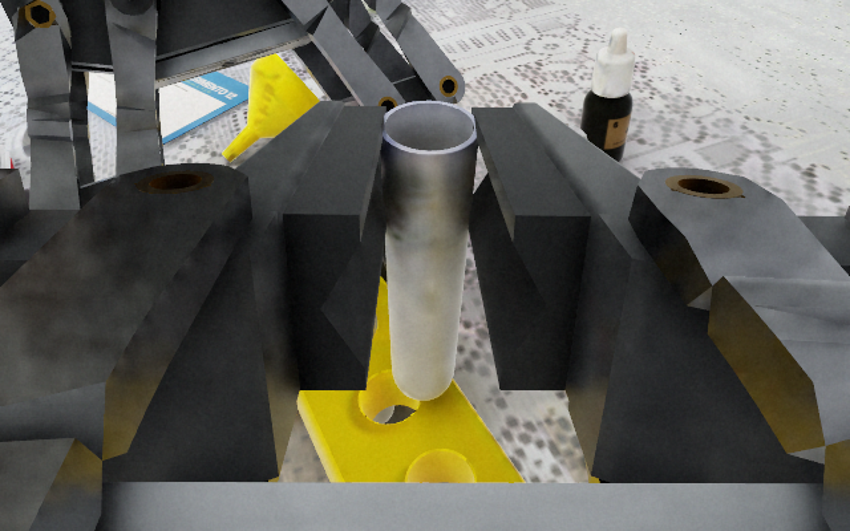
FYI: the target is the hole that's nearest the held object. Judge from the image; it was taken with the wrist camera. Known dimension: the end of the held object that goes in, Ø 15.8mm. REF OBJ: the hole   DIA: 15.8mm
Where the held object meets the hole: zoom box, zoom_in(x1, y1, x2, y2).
zoom_in(320, 220, 580, 480)
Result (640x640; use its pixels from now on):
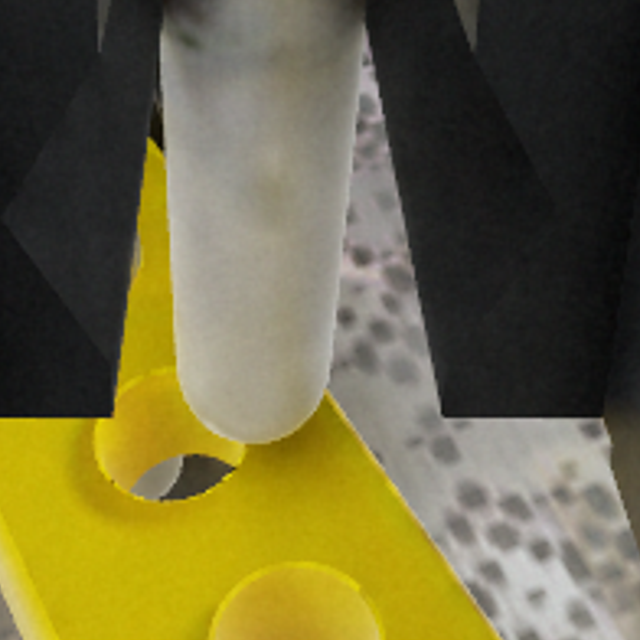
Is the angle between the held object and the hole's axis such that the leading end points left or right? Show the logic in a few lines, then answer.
Leading end at [252, 396]
50 mm back along its center line: [262, 47]
If it were straight, that would be at [204, 51]
The difference has a component of 57.0 px right
At about 12.3 px/mm, that's 57.0 / 12.3 = 4.6 mm
Its rear end leans asin(4.6 / 50) = 5° that way, so its leading end points left
=> left
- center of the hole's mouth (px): [171, 432]
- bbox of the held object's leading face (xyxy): [189, 345, 314, 451]
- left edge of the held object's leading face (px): [190, 405]
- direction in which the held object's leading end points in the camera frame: [-0.02, 0.71, 0.71]
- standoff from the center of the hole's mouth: 4.2 mm
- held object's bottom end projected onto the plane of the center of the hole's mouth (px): [255, 418]
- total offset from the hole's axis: 9.1 mm
